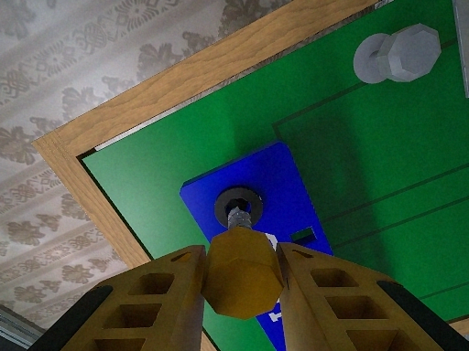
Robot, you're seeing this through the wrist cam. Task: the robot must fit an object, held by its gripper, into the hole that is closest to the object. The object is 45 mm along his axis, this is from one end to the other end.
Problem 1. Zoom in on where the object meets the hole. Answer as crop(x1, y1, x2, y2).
crop(190, 180, 290, 280)
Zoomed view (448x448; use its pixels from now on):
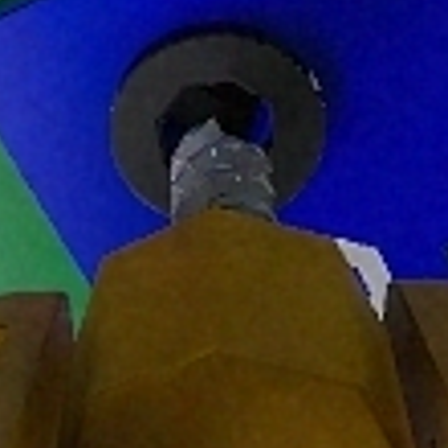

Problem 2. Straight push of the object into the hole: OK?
Yes. It's lined up and straight, so slide it straight in.

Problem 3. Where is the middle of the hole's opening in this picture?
(217, 134)

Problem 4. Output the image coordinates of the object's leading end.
(220, 157)

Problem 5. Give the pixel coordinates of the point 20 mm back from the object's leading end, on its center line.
(225, 275)

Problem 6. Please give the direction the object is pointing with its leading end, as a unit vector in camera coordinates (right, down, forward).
[0.00, -0.37, 0.93]

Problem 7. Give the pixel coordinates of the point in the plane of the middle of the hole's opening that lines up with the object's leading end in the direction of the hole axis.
(219, 131)

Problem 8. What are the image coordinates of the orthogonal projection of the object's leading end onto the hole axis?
(218, 160)
